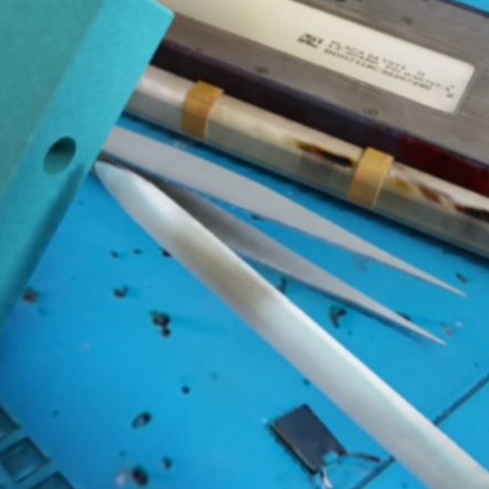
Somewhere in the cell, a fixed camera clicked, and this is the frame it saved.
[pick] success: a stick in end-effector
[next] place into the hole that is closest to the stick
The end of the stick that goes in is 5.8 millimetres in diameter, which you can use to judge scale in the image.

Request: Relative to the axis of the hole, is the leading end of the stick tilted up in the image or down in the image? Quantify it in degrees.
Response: up, 5.5°
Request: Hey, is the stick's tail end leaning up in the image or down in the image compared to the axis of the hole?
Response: down
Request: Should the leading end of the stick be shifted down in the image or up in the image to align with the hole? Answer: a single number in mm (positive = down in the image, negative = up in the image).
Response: 2.6
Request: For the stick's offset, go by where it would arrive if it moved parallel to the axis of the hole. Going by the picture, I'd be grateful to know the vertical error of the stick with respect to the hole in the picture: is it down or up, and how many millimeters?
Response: Up, 2.6 mm
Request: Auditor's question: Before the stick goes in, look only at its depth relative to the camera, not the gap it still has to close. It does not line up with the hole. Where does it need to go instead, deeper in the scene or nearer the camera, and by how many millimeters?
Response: Nearer the camera, 5.0 mm
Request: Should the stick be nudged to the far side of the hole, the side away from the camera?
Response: No
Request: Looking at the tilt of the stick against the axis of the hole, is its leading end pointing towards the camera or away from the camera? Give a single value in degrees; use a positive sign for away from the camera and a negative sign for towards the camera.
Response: 8.3
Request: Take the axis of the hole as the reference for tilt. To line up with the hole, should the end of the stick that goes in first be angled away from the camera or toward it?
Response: toward
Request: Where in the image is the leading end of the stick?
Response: [99, 163]
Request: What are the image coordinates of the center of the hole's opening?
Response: [59, 156]
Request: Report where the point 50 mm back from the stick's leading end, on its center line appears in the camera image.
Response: [328, 366]
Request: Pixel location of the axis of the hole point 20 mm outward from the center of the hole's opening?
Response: [158, 225]
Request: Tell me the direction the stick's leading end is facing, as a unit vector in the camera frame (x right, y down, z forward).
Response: [-0.66, -0.58, 0.47]
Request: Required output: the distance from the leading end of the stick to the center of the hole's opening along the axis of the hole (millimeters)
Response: 3.2 mm
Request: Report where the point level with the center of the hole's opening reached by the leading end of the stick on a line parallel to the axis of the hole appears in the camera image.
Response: [84, 152]
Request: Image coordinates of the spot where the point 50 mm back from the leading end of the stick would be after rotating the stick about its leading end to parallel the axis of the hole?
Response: [363, 345]
